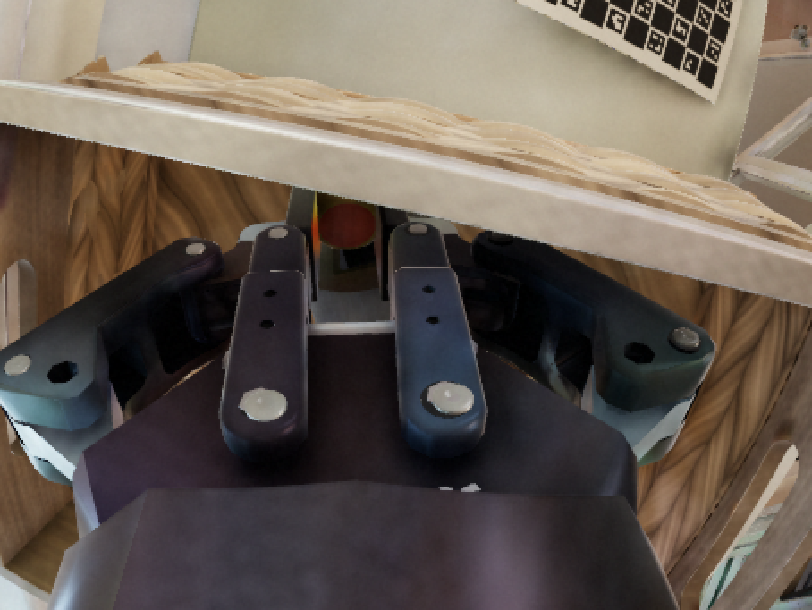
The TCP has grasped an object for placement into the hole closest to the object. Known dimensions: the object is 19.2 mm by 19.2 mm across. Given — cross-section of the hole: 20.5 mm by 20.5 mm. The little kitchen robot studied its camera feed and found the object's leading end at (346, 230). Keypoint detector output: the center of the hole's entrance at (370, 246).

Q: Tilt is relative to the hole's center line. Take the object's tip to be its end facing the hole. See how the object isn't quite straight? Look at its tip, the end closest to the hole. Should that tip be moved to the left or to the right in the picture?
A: Right

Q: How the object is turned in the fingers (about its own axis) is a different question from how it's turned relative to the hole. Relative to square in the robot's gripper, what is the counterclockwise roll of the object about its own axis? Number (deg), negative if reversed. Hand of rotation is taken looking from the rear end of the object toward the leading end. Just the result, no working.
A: 0.9

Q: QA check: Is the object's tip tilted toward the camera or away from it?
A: The tip is tilted 13.5° away from the camera.

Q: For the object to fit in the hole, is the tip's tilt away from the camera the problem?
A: Yes

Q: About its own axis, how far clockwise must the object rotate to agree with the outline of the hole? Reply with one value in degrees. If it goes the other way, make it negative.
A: -0.8

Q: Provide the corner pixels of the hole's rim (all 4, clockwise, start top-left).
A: (339, 238), (398, 224), (405, 254), (340, 270)

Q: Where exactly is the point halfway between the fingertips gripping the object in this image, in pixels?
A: (346, 205)

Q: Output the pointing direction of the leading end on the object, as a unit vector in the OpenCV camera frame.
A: [0.03, 0.79, 0.62]

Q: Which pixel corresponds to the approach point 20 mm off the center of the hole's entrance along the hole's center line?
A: (355, 191)

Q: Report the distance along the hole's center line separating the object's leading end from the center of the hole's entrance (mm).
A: 8.5 mm

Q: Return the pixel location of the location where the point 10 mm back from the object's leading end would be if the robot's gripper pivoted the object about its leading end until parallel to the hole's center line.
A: (338, 202)

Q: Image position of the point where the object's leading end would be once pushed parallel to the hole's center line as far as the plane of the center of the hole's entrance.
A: (353, 253)
